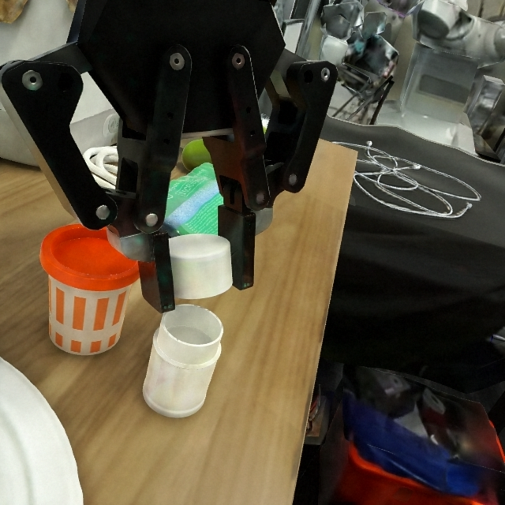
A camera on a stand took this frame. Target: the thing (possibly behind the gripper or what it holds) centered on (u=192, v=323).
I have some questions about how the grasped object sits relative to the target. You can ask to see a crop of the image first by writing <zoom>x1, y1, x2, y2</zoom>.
<zoom>130, 230, 280, 380</zoom>
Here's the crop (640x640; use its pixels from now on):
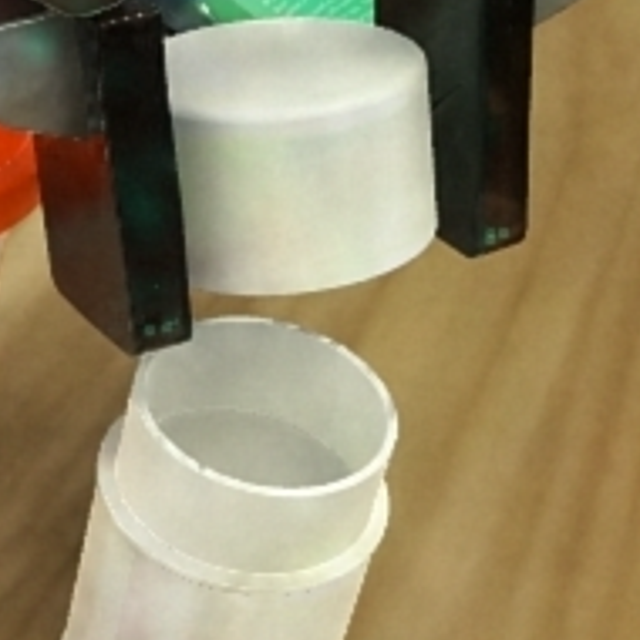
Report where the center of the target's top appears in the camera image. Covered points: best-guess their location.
[267, 399]
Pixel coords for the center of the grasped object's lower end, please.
[285, 233]
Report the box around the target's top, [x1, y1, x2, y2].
[135, 314, 397, 494]
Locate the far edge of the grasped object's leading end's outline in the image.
[308, 177]
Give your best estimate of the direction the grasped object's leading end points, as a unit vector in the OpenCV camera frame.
[0.03, 0.94, 0.33]
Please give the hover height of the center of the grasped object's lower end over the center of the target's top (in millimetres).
19.0 mm
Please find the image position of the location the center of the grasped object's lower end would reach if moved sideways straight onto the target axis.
[303, 264]
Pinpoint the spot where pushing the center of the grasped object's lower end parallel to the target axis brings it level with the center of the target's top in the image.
[251, 367]
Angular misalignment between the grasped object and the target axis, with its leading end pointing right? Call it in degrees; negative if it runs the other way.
17
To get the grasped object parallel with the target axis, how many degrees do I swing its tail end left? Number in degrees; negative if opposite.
-17
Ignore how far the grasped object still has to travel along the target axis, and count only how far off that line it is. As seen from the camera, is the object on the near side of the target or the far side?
far
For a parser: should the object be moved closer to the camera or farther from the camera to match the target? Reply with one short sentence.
It should be moved closer to the camera.
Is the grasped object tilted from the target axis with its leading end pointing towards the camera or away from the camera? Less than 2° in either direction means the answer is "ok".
Towards
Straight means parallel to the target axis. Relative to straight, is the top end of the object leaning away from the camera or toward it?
It leans 11 degrees away from the camera.
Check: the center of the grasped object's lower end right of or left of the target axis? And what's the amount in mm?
Left, 2.7 mm
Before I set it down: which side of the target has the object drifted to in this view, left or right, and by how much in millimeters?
Left, 2.7 millimeters
